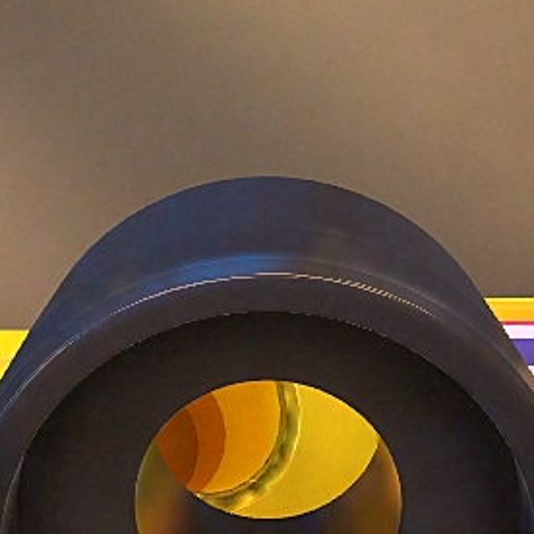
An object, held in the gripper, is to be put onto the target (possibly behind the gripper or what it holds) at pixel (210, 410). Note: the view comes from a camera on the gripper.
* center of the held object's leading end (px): (267, 407)
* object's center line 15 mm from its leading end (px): (267, 505)
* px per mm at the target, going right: 9.3
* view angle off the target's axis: 14.4 degrees
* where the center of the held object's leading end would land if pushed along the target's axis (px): (216, 431)
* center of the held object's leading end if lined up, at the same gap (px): (260, 383)
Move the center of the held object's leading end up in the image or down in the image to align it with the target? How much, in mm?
up, 2.1 mm
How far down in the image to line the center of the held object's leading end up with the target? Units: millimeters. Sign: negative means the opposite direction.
-2.1
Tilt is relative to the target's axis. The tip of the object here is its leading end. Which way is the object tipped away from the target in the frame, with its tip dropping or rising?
rising
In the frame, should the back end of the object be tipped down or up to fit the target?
up
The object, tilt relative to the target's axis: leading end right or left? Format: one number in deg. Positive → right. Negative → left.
12.2
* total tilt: 38.4 degrees
